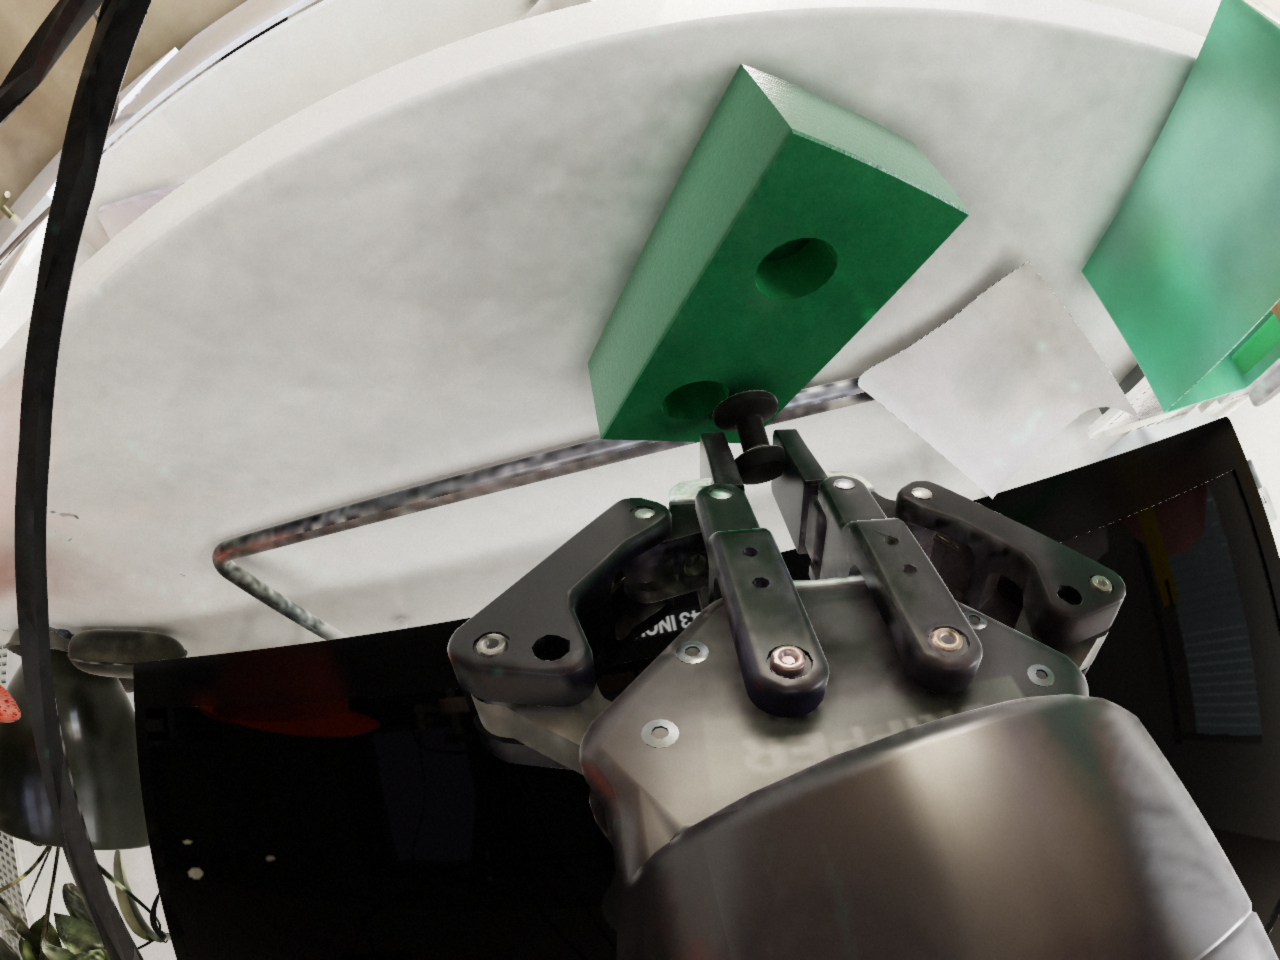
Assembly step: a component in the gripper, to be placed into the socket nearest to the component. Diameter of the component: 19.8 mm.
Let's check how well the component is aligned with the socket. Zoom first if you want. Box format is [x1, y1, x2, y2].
[570, 310, 830, 570]
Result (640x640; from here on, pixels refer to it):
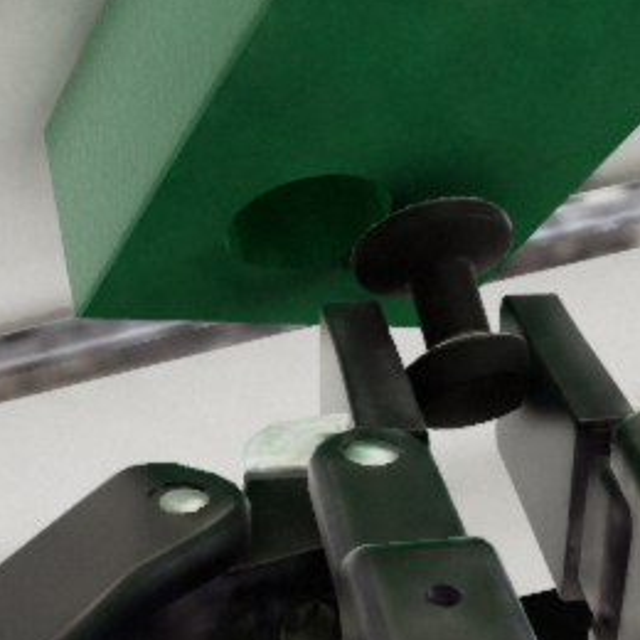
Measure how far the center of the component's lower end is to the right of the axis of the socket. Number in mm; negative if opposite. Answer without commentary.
+13.4
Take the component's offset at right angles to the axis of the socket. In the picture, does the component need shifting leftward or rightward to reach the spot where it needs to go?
It needs shifting leftward.
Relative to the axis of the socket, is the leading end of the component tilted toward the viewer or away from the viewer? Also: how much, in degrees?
toward, 2 degrees
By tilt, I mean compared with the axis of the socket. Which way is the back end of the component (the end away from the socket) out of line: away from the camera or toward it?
Away from the camera
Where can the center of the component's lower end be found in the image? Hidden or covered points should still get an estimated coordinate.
[428, 237]
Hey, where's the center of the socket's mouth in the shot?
[309, 223]
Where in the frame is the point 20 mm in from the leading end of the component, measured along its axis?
[472, 387]
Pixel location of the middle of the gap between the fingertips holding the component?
[439, 369]
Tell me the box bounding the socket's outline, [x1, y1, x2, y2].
[226, 174, 390, 269]
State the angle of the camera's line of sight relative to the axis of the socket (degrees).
59 degrees
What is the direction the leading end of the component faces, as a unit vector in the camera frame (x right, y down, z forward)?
[-0.18, -0.91, 0.37]
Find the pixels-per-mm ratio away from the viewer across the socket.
4.2
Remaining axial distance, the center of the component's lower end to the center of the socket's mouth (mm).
4.9 mm
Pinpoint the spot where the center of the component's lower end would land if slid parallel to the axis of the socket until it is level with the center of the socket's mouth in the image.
[418, 204]
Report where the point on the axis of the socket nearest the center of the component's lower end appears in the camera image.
[318, 257]
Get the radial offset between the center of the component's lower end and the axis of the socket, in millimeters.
13.7 mm
